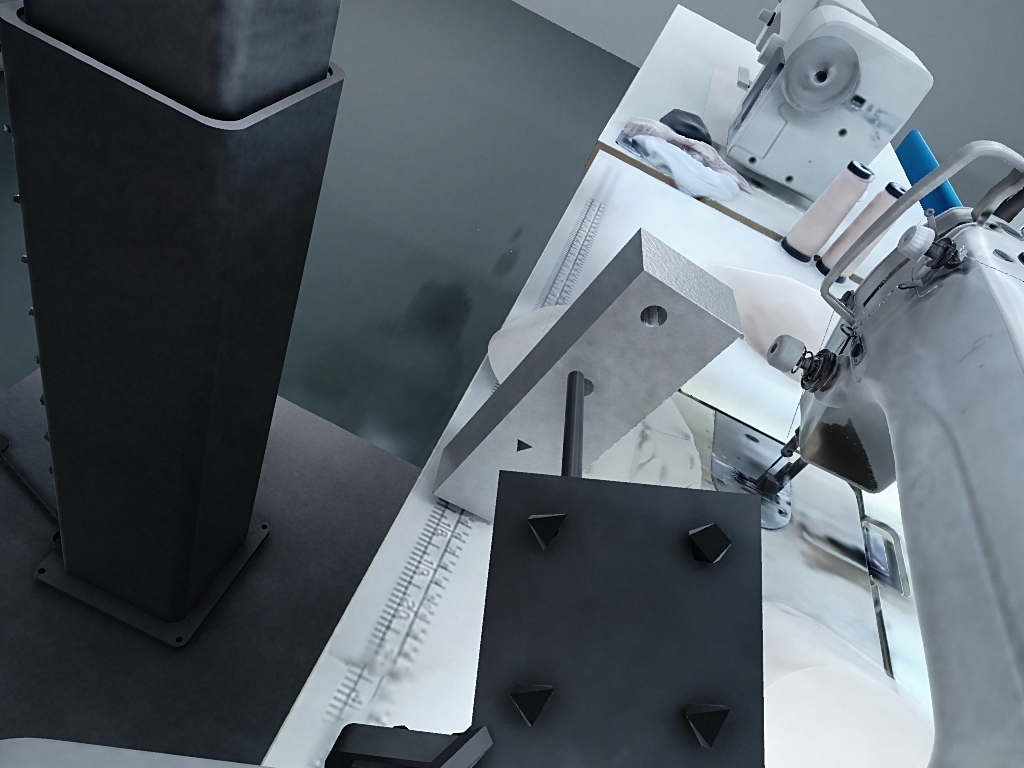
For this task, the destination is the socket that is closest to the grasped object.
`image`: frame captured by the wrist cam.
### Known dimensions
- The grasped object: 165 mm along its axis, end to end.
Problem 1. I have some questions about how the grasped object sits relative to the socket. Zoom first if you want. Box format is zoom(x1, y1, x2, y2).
zoom(510, 300, 680, 470)
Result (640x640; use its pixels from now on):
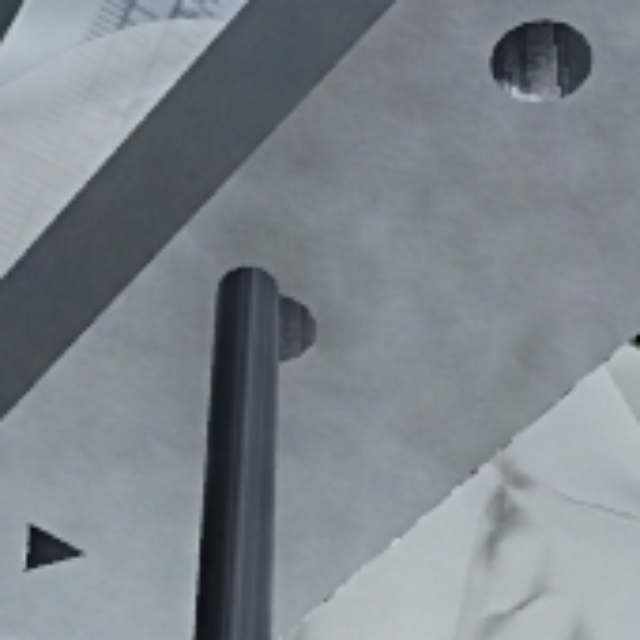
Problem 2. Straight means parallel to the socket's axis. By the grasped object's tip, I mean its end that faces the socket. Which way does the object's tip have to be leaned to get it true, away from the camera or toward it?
Toward
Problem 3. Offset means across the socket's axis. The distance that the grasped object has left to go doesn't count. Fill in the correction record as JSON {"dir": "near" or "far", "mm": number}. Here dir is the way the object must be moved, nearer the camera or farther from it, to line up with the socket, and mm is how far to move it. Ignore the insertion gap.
{"dir": "far", "mm": 14.3}
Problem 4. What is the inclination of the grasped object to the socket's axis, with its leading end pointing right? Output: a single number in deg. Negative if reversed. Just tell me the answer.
-1
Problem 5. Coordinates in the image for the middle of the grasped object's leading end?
(247, 293)
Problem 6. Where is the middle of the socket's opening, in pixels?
(270, 329)
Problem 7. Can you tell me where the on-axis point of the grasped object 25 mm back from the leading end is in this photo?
(243, 414)
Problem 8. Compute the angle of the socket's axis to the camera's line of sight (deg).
41°
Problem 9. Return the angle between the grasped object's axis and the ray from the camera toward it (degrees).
29°
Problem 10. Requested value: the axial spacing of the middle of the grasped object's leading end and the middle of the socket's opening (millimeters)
10.5 mm
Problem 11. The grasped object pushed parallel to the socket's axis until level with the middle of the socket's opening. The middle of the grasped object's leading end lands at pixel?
(251, 233)
